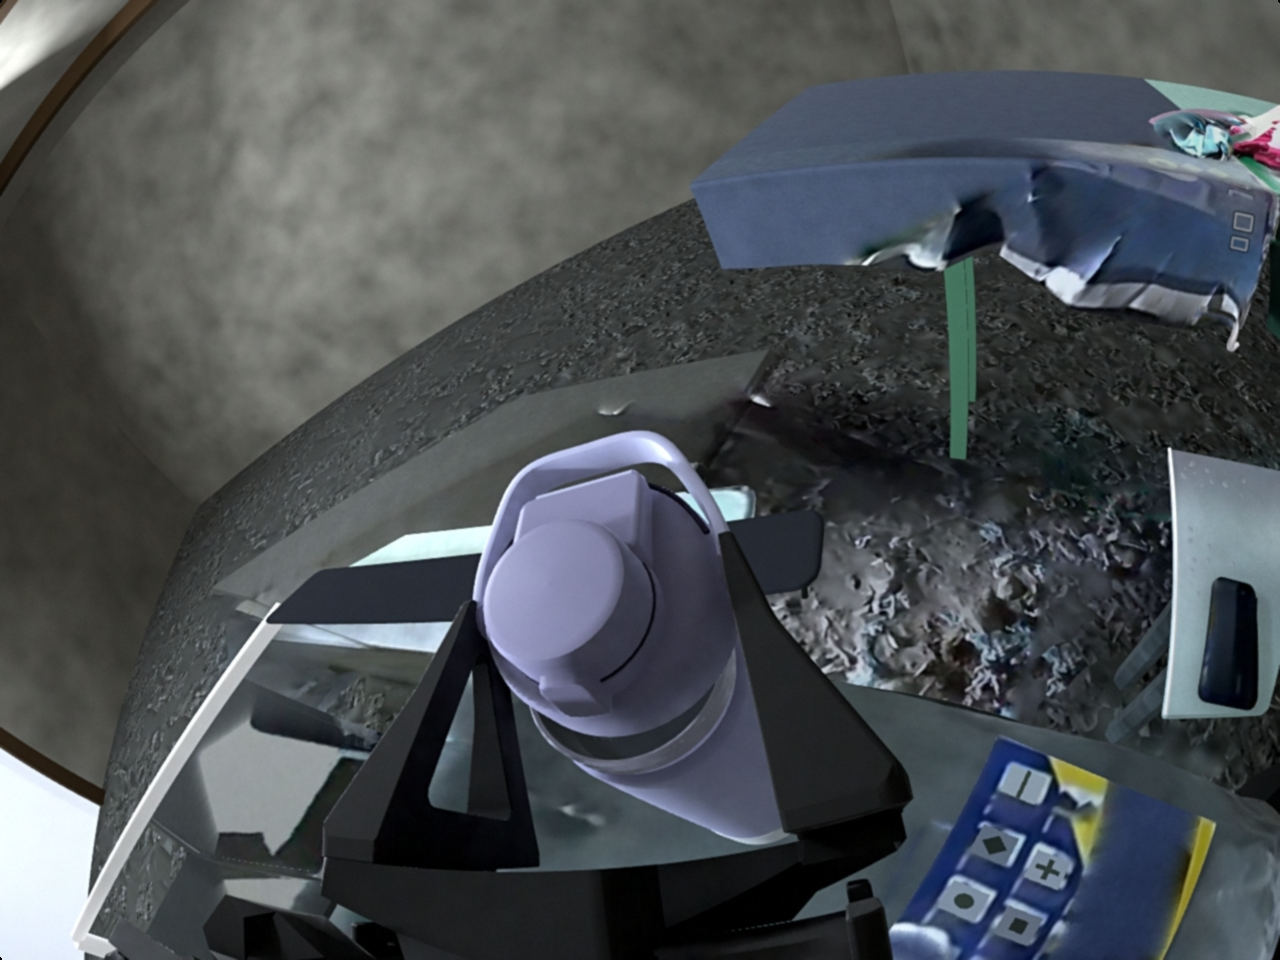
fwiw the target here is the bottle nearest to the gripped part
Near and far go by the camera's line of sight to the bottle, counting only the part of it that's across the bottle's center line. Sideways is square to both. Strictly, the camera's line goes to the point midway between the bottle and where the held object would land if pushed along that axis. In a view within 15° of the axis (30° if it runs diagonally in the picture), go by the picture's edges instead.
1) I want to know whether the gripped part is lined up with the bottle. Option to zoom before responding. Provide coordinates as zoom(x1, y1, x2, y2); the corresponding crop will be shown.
zoom(440, 440, 830, 830)
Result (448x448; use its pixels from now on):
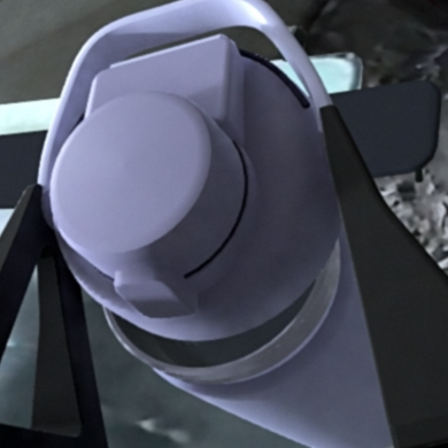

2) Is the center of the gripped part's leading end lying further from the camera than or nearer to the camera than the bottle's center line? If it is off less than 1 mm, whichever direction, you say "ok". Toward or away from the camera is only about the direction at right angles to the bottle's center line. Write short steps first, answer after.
Leading end at (209, 206), bottle at (206, 253)
Gap along the axis ≈ 6.0 mm
Pushed straight on, it lands at (219, 217)
Its miss has a component of 17.9 px further from the camera
Scale that way ≈ 3.14 px/mm
Offset = 17.9 / 3.14 = 5.7 mm
Final answer: further

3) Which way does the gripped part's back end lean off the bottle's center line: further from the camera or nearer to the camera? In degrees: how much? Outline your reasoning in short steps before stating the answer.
If it were straight, the gripped part would be seen about 38° from end-on
It's seen about 33° from end-on
Its back end leans 38 - 33 = 5° nearer to the camera, so its leading end points further from the camera
Final answer: 5° nearer
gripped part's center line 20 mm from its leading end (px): (177, 172)
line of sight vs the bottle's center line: 35°
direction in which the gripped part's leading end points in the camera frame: [0.35, 0.59, 0.73]
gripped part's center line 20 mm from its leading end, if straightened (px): (174, 166)
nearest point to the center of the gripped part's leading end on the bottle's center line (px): (196, 243)
